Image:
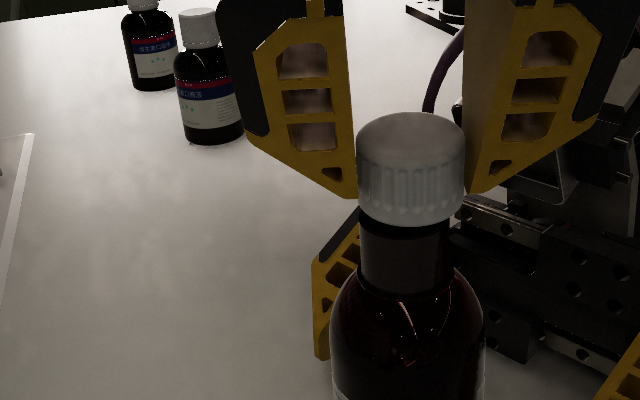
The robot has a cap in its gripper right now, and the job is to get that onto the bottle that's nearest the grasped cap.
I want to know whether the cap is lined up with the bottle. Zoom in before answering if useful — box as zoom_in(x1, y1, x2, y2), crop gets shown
zoom_in(310, 60, 520, 270)
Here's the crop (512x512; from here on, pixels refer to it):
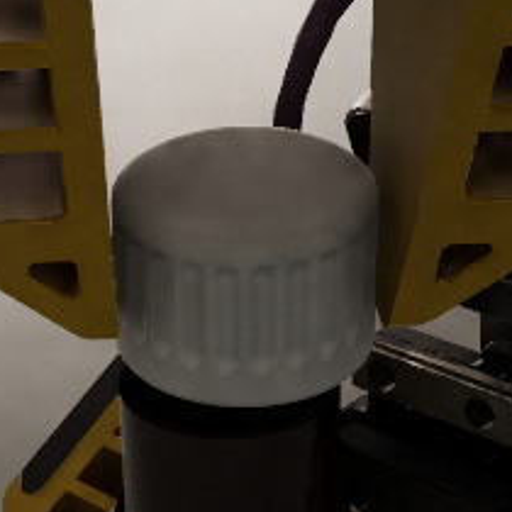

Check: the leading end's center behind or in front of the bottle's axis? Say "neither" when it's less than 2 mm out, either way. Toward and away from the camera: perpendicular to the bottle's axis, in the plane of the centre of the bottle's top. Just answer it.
Behind

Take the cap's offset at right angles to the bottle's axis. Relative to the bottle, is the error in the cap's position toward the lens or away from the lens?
Away from the lens

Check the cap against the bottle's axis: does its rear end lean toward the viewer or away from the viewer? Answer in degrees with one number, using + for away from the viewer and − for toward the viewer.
-5

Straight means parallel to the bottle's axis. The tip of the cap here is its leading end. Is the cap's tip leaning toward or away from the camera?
It's leaning away from the camera.

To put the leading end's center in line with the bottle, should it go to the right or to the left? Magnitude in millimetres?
1.8 mm left

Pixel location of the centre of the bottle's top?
[228, 380]

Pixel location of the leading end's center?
[243, 332]

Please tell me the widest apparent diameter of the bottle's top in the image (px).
223

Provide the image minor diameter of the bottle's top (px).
112

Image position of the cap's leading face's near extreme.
[245, 408]

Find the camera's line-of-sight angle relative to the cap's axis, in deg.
56

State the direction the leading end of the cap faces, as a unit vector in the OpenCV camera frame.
[0.07, 0.83, 0.56]

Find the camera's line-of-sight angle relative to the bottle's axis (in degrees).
60

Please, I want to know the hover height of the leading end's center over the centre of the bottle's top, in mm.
4.8

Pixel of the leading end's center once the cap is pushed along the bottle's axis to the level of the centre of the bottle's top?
[244, 368]

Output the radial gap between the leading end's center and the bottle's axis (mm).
3.4
